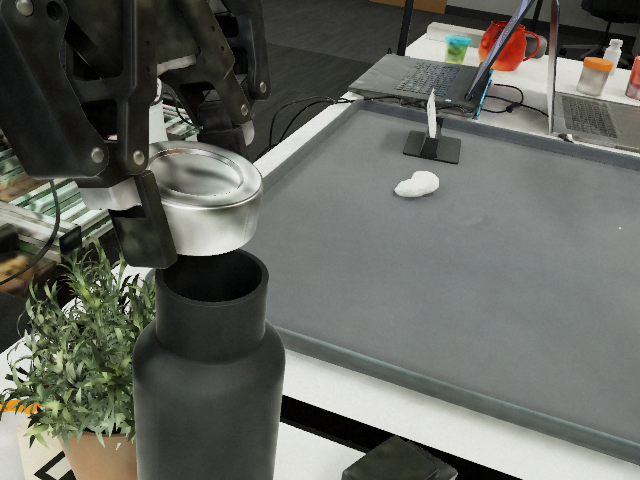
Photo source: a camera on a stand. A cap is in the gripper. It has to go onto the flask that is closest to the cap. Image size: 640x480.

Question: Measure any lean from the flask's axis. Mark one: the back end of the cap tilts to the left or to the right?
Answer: right
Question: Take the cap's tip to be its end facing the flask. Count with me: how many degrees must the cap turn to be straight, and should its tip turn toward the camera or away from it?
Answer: 4 degrees, toward the camera.
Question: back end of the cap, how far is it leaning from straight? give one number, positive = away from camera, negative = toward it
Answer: -4°
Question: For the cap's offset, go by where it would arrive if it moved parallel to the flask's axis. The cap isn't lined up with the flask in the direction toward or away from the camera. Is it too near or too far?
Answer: Too far
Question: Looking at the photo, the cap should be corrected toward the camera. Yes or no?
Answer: Yes
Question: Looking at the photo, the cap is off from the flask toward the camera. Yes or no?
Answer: No
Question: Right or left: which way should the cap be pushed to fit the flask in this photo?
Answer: It should be pushed to the right.
